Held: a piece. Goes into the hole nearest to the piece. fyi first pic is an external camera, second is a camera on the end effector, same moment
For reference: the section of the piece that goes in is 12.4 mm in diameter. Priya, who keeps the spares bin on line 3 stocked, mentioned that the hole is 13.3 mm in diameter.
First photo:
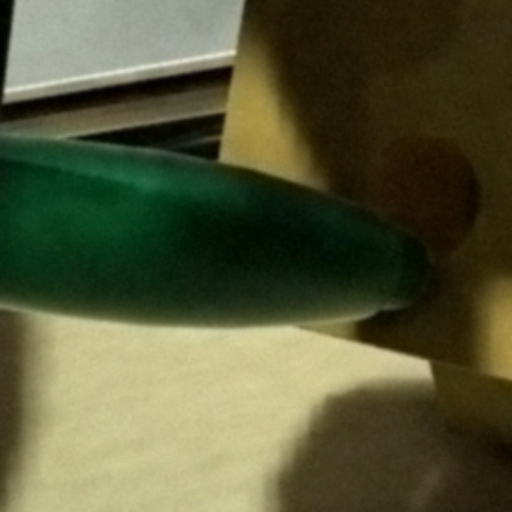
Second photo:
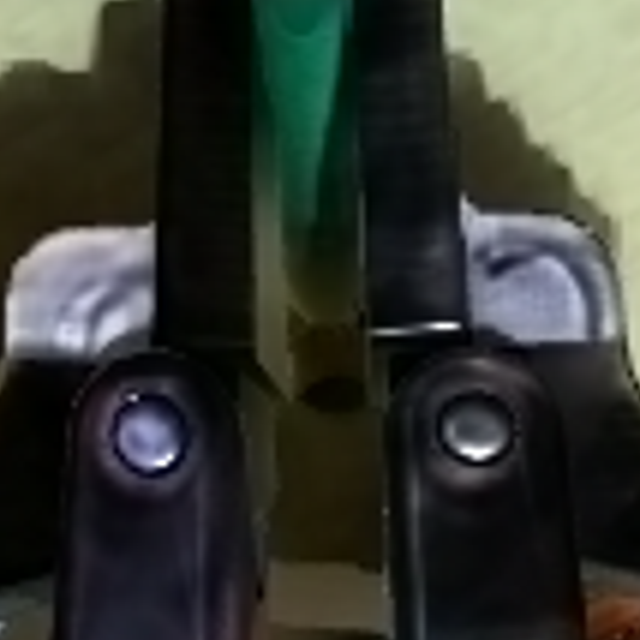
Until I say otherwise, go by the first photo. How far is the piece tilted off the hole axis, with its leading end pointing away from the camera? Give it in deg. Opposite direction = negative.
+1
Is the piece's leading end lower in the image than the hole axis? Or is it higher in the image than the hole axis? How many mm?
lower, 7.0 mm
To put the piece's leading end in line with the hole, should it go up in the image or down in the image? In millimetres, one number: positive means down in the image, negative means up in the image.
-7.0
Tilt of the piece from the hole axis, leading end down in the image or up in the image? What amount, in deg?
down, 4°
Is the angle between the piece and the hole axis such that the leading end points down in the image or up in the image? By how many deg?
down, 4°
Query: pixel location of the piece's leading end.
[400, 268]
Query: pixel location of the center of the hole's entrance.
[420, 197]
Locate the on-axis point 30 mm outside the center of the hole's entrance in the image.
[234, 186]
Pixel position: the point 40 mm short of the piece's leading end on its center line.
[127, 234]
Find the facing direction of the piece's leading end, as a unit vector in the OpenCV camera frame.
[0.50, 0.22, 0.84]
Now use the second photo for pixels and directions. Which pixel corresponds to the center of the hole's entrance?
[337, 367]
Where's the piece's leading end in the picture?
[332, 308]
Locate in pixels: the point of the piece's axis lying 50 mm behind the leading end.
[317, 147]
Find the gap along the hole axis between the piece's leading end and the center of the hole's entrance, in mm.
3.9 mm
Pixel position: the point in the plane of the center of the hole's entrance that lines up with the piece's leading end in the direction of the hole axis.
[332, 319]
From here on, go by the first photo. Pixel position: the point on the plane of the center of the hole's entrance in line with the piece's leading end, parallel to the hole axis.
[420, 267]
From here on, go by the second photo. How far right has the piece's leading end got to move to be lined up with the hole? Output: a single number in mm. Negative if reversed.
+0.5
